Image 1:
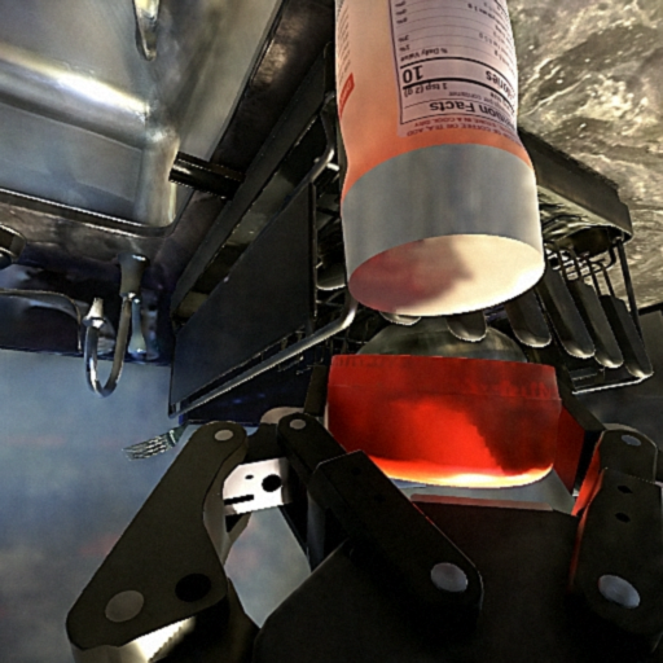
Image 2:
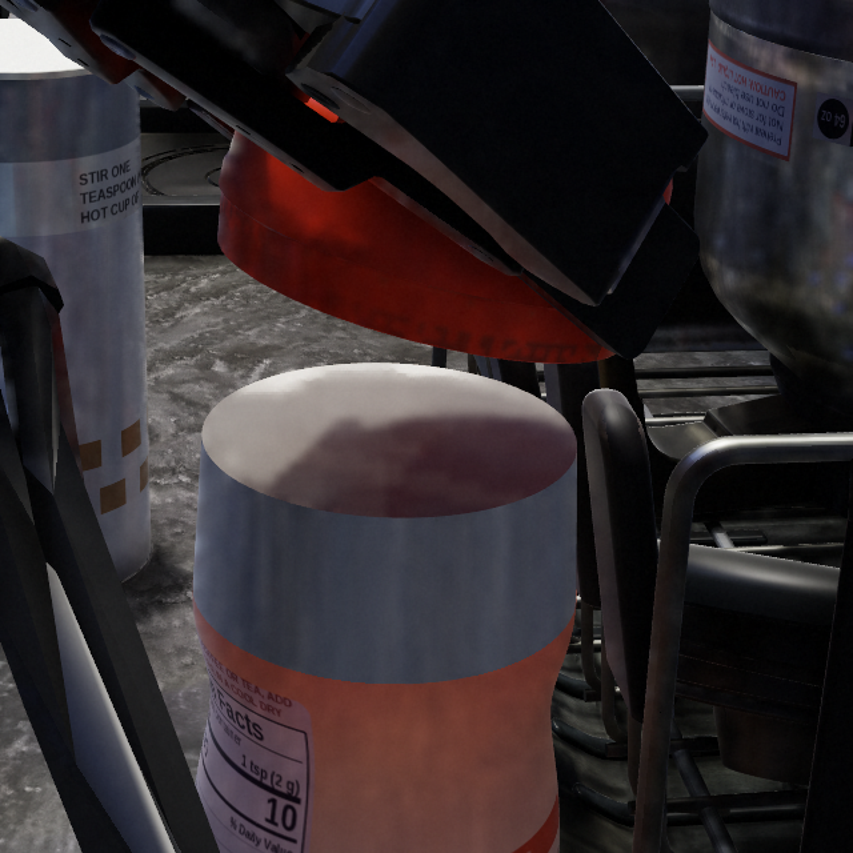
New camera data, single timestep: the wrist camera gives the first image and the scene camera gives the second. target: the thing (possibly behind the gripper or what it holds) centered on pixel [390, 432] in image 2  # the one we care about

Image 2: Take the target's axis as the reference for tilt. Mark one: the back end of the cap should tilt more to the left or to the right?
left
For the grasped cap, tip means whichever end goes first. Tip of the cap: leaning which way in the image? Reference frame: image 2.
Left
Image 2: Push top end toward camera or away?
toward
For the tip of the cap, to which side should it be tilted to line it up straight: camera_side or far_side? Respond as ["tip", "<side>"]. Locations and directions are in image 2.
["tip", "far_side"]
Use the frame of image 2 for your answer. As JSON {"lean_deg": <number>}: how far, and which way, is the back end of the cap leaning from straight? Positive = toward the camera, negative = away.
{"lean_deg": -5}
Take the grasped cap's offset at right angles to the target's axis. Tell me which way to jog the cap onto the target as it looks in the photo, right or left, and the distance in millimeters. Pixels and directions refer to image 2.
Left, 4.7 millimeters
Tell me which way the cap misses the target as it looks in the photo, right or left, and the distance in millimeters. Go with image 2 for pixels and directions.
Right, 4.7 millimeters
